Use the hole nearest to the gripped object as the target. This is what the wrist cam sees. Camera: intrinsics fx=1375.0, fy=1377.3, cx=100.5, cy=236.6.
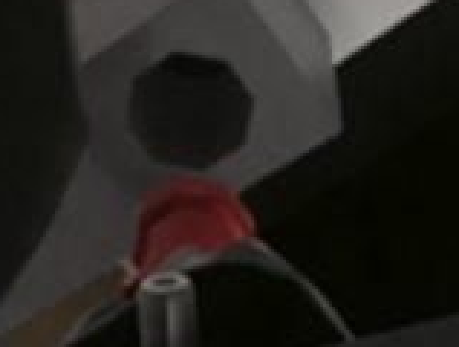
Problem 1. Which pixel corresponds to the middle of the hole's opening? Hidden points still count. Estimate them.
[189, 112]
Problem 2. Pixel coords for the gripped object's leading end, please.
[193, 231]
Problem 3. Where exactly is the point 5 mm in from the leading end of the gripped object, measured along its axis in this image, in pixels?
[192, 241]
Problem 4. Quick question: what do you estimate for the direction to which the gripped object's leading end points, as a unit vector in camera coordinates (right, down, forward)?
[0.09, -0.33, 0.94]
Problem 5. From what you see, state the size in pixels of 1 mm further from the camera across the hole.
5.2
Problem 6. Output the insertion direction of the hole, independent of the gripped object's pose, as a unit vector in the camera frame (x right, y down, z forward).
[0.09, -0.50, 0.86]
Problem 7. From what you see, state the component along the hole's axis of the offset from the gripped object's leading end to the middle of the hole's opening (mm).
20.4
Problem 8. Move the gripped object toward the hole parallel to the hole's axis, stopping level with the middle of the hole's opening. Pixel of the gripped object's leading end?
[197, 174]
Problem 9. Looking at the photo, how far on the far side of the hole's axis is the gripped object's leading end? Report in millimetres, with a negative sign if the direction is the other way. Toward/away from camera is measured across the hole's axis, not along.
+12.1
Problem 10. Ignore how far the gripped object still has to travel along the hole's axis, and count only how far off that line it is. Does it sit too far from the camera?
Yes.
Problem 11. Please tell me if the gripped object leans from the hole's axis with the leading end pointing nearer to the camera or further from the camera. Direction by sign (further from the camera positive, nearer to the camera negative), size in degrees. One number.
+11
